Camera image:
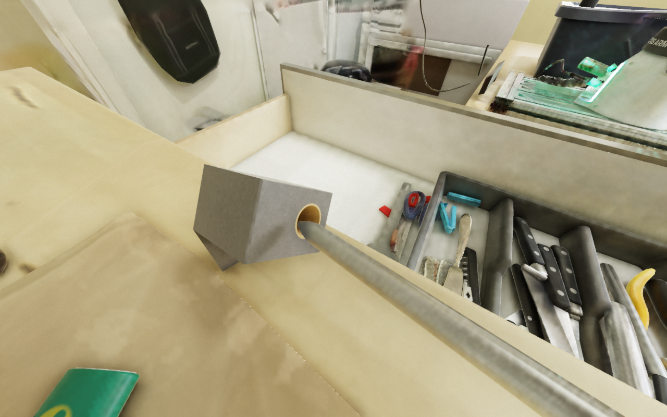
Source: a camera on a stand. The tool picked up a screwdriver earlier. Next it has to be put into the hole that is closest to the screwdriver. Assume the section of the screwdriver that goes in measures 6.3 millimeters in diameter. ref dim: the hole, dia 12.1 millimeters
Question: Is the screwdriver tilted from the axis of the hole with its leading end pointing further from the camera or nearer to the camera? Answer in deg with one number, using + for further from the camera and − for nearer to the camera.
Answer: 5
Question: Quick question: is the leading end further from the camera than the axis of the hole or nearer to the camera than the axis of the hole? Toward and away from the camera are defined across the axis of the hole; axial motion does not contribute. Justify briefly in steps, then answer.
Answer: Leading end at (299, 223), hole at (308, 221)
Gap along the axis ≈ 4.7 mm
Pushed straight in, it lands at (289, 219)
Its miss has a component of 18.6 px nearer to the camera
Scale that way ≈ 1.92 px/mm
Offset = 18.6 / 1.92 = 9.7 mm
=> Nearer
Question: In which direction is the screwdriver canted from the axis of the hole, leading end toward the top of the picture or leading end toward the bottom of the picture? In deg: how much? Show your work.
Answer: Leading end at (299, 223)
50 mm back along its center line: (465, 335)
If it were straight, that would be at (481, 294)
The difference has a component of 42.2 px toward the bottom of the picture
At about 5.58 px/mm, that's 42.2 / 5.58 = 7.6 mm
Its back end leans asin(7.6 / 50) = 9° that way, so its leading end points toward the top of the picture
=> 9° up
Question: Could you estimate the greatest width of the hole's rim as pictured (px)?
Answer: 33
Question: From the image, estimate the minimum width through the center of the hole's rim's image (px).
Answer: 21
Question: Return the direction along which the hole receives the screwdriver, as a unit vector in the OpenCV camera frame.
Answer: [-0.79, -0.23, 0.57]
